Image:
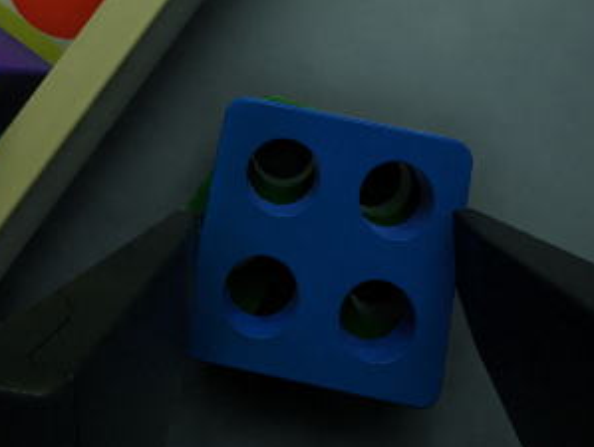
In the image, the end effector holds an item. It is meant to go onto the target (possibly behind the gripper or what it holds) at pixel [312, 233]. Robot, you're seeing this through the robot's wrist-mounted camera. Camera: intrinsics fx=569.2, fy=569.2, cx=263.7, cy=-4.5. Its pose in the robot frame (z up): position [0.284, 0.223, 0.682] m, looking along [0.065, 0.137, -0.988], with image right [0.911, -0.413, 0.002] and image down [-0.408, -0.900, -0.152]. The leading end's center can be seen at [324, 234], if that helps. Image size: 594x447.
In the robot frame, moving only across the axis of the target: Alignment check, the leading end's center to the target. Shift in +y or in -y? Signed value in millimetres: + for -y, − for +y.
-0.2

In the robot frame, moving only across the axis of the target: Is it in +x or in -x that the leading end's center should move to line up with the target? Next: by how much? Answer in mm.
-x, 2.1 mm

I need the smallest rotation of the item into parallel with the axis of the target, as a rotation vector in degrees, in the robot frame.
[0, 0, 0]

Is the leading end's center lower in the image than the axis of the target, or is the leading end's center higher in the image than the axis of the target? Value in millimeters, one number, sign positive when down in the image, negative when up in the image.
-0.7

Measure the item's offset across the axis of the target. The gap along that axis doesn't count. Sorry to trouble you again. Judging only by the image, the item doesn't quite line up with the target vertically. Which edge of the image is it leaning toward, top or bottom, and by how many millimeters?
Top, 0.7 mm

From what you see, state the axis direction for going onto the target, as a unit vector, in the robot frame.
[0.00, 0.00, -1.00]

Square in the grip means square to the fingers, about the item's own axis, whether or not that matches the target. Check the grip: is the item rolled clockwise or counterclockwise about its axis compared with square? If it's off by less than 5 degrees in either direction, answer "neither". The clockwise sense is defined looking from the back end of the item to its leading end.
Clockwise

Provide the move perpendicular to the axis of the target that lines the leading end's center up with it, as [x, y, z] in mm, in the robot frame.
[-2.1, 0.2, 0.0]

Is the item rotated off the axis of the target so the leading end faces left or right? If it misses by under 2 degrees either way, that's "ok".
ok
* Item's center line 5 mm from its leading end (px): [327, 242]
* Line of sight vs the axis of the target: 15 degrees
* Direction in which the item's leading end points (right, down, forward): [0.00, 0.15, 0.99]
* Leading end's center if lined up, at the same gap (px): [314, 238]
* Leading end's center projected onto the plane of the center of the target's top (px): [322, 229]
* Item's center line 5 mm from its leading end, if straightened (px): [327, 242]
